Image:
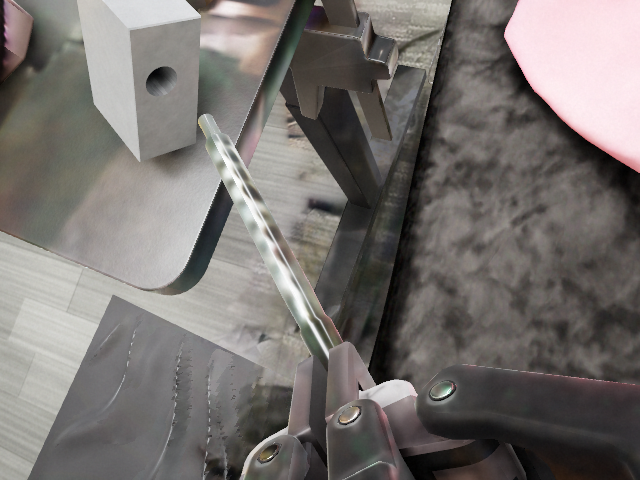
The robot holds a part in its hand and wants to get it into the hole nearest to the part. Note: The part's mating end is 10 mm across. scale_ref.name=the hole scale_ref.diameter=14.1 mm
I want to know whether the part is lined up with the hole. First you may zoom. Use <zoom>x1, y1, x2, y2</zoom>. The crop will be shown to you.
<zoom>110, 30, 270, 190</zoom>
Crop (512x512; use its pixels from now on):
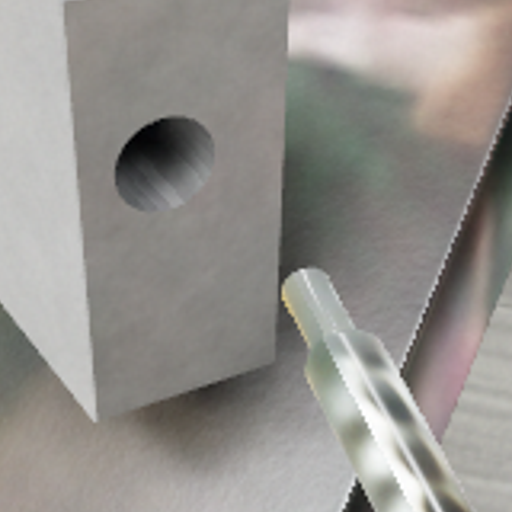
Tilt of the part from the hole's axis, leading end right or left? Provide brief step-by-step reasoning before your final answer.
Leading end at [304, 286]
30 mm back along its center line: [400, 465]
If it were straight, that would be at [445, 441]
The difference has a component of 49.5 px left
At about 8.57 px/mm, that's 49.5 / 8.57 = 5.8 mm
Its tail end leans asin(5.8 / 30) = 11° that way, so its leading end points right
Final answer: right
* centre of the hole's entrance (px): [165, 165]
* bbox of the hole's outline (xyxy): [114, 116, 214, 212]
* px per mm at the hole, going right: 7.7
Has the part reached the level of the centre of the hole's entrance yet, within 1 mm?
no
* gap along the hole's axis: 28.4 mm
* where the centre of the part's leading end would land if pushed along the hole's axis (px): [185, 154]
